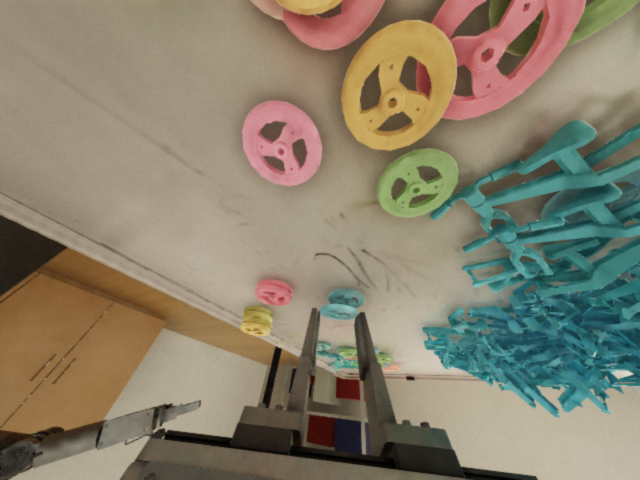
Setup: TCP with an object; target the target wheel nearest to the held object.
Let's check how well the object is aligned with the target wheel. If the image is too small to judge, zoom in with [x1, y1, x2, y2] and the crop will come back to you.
[290, 250, 390, 350]
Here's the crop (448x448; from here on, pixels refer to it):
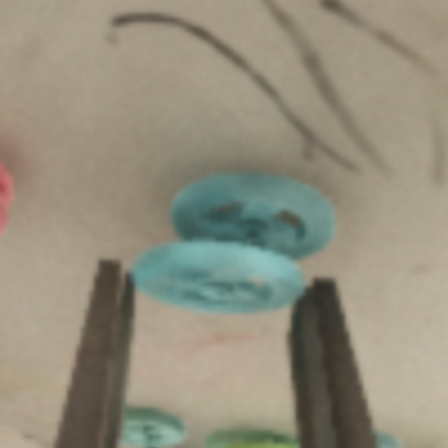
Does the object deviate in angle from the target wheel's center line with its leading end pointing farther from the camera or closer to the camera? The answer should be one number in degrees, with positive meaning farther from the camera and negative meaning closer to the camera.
-6.3
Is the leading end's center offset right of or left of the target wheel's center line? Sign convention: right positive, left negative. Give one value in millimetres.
-6.1
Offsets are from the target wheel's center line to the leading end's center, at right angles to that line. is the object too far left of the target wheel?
yes
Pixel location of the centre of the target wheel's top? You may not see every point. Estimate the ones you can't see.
(251, 233)
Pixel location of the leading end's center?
(217, 265)
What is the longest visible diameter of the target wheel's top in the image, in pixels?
163 px
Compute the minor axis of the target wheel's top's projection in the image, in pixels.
74 px
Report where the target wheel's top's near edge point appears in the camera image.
(253, 193)
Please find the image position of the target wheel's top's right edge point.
(335, 238)
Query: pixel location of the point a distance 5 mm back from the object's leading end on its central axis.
(216, 294)
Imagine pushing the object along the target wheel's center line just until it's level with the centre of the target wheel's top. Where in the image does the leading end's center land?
(218, 232)
